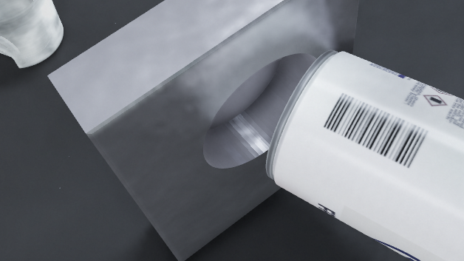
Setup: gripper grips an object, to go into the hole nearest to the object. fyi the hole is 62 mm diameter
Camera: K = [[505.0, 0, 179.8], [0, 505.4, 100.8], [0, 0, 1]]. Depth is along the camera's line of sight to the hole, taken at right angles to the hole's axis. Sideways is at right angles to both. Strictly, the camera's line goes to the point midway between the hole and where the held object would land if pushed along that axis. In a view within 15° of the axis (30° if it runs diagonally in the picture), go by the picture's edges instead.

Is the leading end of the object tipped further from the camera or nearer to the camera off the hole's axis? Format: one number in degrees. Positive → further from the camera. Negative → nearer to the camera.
-9

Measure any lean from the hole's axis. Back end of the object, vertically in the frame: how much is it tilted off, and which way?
18°, up

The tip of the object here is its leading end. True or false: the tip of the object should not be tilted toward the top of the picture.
False

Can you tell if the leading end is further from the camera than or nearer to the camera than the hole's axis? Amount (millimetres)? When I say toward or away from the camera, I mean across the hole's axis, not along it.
further, 4.5 mm

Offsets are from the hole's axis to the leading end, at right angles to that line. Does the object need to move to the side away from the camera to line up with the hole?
No

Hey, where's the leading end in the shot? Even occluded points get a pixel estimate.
(301, 114)

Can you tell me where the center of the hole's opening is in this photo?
(264, 114)

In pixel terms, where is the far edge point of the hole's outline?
(286, 134)

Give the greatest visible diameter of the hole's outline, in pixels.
150 px

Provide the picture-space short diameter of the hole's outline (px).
67 px

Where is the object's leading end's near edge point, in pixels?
(290, 95)

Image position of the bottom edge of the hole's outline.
(212, 166)

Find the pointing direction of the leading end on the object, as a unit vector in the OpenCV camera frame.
[-0.79, -0.42, 0.44]

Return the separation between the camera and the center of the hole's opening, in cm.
21.3 cm

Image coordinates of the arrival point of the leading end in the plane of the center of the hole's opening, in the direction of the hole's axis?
(285, 99)

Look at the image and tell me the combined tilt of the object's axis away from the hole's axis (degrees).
20°
